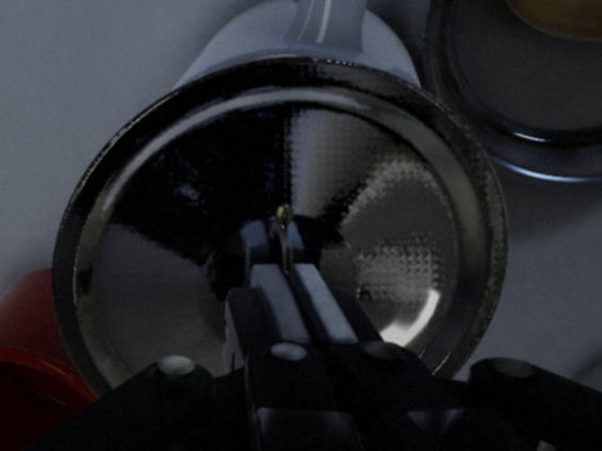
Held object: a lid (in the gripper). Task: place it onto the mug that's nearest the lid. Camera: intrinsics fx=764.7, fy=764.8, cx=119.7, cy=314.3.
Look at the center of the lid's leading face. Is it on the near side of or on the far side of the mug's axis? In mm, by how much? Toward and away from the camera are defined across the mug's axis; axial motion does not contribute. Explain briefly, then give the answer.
Leading end at x=275, y=281, mug at x=278, y=216
Gap along the axis ≈ 28.5 mm
Pushed straight on, it lands at x=283, y=231
Its miss has a component of 13.6 px to the far side
Scale that way ≈ 3.65 px/mm
Offset = 13.6 / 3.65 = 3.7 mm
Final answer: 3.7 mm to the far side
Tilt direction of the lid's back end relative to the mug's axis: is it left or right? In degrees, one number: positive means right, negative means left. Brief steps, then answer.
Leading end at x=275, y=281
10 mm back along its center line: x=283, y=303
If it were straight, that would be at x=271, y=302
The difference has a component of 11.4 px right
At about 4.77 px/mm, that's 11.4 / 4.77 = 2.4 mm
Its back end leans asin(2.4 / 10) = 14° that way, so its leading end points left
Final answer: 14
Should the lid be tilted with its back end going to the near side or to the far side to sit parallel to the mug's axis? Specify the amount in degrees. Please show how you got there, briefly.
Leading end at x=275, y=281
10 mm back along its center line: x=283, y=303
If it were straight, that would be at x=271, y=302
The difference has a component of 0.7 px to the near side
At about 4.12 px/mm, that's 0.7 / 4.12 = 0.2 mm
Its back end leans asin(0.2 / 10) = 1° that way, so its leading end points to the far side
Final answer: 1° to the far side
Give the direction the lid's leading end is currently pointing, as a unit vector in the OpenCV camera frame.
[0.01, -0.50, 0.87]
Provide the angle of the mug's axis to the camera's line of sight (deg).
22
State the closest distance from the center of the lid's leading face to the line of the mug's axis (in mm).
4.3
